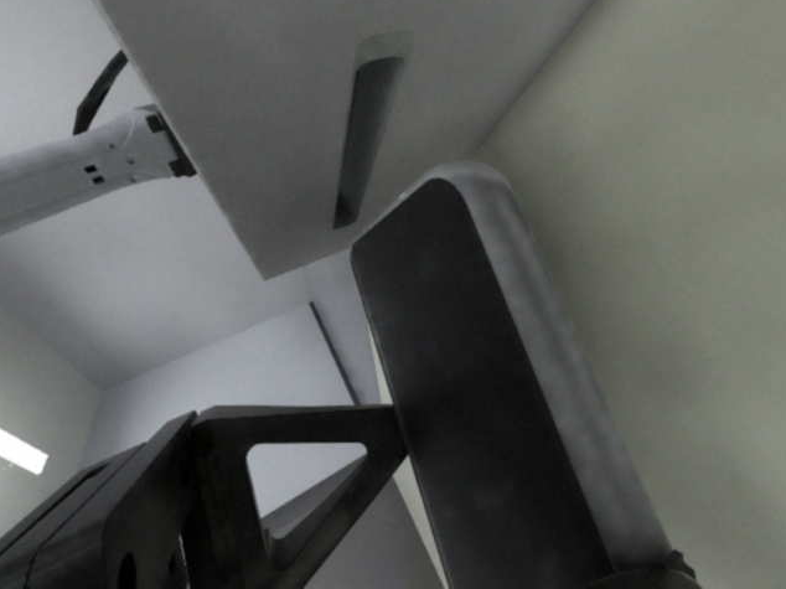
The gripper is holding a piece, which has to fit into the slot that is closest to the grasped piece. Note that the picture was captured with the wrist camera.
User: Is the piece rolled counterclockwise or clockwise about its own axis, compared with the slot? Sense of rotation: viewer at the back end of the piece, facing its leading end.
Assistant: clockwise
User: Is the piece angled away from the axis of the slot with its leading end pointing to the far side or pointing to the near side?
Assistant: near side
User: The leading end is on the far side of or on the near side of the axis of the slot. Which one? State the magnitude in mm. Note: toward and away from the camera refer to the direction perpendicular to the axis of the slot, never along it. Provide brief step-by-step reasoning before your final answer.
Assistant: Leading end at (390, 210), slot at (356, 174)
Gap along the axis ≈ 15.0 mm
Pushed straight in, it lands at (369, 172)
Its miss has a component of 4.3 px to the far side
Scale that way ≈ 1.51 px/mm
Offset = 4.3 / 1.51 = 2.8 mm
Final answer: 2.8 mm to the far side
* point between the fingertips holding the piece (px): (482, 472)
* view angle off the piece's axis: 77°
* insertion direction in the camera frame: [-0.42, -0.85, 0.33]
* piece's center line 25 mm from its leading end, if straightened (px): (432, 284)
